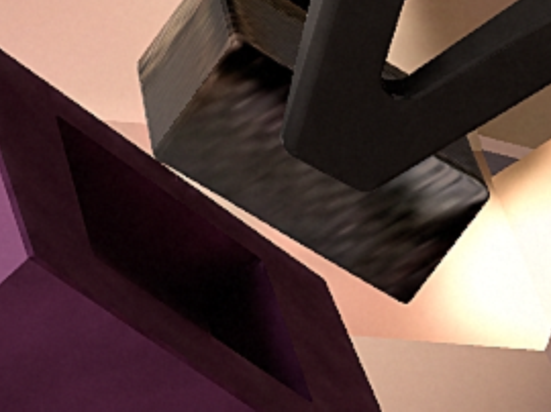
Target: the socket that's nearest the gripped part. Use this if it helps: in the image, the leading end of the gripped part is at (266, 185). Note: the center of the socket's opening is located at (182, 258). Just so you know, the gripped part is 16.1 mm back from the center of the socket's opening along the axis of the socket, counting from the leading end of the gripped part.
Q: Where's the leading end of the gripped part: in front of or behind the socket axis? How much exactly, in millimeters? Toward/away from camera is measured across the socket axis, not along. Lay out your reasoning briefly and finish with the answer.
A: Leading end at (266, 185), socket at (182, 258)
Gap along the axis ≈ 16.1 mm
Pushed straight in, it lands at (182, 260)
Its miss has a component of 1.8 px toward the viewer
Scale that way ≈ 2.2 px/mm
Offset = 1.8 / 2.2 = 0.8 mm
Answer: 0.8 mm in front

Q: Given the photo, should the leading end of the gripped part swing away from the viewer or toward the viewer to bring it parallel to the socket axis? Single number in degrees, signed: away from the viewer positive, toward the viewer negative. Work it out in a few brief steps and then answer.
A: If it were straight, the gripped part would be seen about 74° from end-on
It's seen about 73° from end-on
Its back end leans 74 - 73 = 1° toward the viewer, so its leading end points away from the viewer
Answer: -1

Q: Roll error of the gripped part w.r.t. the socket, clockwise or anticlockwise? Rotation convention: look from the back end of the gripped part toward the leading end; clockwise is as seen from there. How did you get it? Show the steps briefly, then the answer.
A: Across its leading end, its midline runs from (133, 107) to (395, 261)
Matched to the socket, that would run from (139, 123) to (386, 245)
So it's rolled about 11° clockwise
Answer: clockwise

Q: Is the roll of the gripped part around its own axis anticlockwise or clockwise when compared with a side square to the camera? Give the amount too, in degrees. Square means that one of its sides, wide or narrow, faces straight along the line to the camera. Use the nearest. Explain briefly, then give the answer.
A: Across its leading end, its midline runs from (133, 107) to (395, 261)
Square to the camera, that would run from (135, 84) to (397, 287)
So it's rolled about 25° anticlockwise
Answer: 25° anticlockwise

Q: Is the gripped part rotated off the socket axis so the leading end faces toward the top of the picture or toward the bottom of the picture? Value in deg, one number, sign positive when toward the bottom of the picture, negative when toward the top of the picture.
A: +10

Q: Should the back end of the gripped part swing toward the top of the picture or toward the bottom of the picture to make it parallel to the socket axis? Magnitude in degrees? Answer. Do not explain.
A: 10° down

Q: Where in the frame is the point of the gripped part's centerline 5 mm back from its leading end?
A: (287, 157)

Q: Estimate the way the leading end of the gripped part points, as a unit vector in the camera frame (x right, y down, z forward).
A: [-0.57, 0.78, 0.27]

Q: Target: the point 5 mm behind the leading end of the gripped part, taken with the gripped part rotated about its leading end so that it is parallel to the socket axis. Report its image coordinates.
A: (292, 161)

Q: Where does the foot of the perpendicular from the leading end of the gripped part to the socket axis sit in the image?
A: (265, 183)
